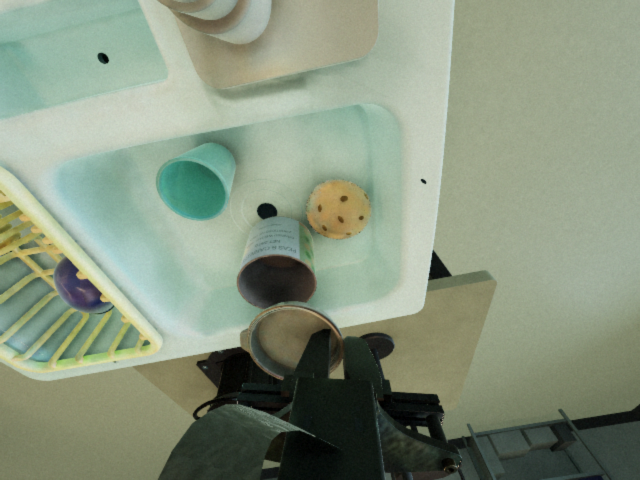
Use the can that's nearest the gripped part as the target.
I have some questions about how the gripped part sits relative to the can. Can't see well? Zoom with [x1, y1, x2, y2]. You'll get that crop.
[180, 220, 400, 440]
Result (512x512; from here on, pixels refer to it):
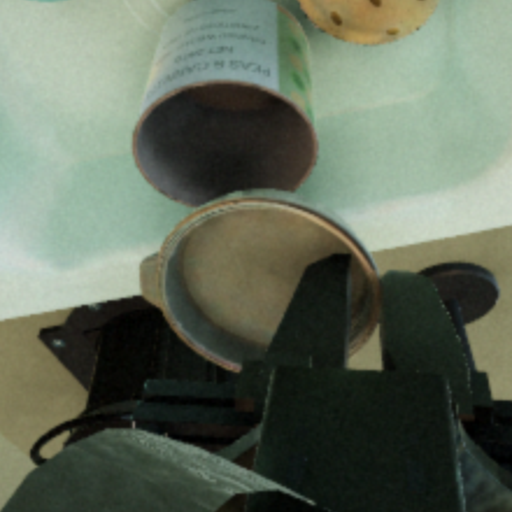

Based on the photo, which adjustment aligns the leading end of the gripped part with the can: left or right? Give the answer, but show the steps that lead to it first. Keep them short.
Leading end at (272, 272), can at (226, 152)
Gap along the axis ≈ 40.9 mm
Pushed straight in, it lands at (271, 168)
Its miss has a component of 45.2 px right
Scale that way ≈ 2.91 px/mm
Offset = 45.2 / 2.91 = 15.5 mm
=> Left

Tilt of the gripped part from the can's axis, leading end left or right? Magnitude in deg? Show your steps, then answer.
Leading end at (272, 272)
10 mm back along its center line: (266, 297)
If it were straight, that would be at (272, 303)
The difference has a component of 6.5 px left
At about 3.57 px/mm, that's 6.5 / 3.57 = 1.8 mm
Its back end leans asin(1.8 / 10) = 10° that way, so its leading end points right
=> Right, 10°

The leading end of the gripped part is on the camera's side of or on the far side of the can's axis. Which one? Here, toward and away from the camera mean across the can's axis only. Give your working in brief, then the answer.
Leading end at (272, 272), can at (226, 152)
Gap along the axis ≈ 40.9 mm
Pushed straight in, it lands at (271, 168)
Its miss has a component of 16.1 px away from the camera
Scale that way ≈ 2.04 px/mm
Offset = 16.1 / 2.04 = 7.9 mm
=> Far side

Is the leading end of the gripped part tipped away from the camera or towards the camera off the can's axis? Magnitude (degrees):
Away, 14°

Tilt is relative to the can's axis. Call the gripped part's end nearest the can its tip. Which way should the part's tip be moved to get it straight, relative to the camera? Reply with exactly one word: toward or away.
toward

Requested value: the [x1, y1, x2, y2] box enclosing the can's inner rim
[137, 84, 313, 209]

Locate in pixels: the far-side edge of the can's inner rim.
(226, 209)

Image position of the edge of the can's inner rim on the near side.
(227, 83)

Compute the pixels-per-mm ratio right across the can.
3.0

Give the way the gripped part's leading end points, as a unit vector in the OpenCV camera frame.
[0.08, -0.36, 0.93]
